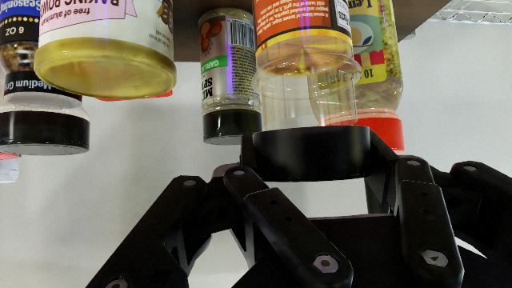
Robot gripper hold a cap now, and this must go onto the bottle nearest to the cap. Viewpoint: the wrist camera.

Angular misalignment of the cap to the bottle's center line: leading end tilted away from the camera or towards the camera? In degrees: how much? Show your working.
If it were straight, the cap would be seen about 79° from end-on
It's seen about 86° from end-on
Its tail end leans 86 - 79 = 7° away from the camera, so its leading end points towards the camera
Answer: 7° towards
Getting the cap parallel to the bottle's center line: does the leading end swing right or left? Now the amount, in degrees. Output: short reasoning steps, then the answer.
Leading end at (309, 131)
20 mm back along its center line: (311, 172)
If it were straight, that would be at (312, 172)
The difference has a component of 1.3 px left
At about 2.1 px/mm, that's 1.3 / 2.1 = 0.6 mm
Its tail end leans asin(0.6 / 20) = 2° that way, so its leading end points right
Answer: 2° left
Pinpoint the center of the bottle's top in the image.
(305, 86)
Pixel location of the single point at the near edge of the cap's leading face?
(308, 126)
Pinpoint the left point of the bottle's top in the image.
(255, 92)
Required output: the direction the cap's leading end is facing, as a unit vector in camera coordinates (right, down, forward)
[-0.05, -1.00, 0.04]
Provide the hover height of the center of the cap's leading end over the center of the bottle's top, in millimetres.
24.0
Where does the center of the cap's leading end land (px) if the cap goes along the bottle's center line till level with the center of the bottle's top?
(304, 84)
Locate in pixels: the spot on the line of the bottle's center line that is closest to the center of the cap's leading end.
(310, 132)
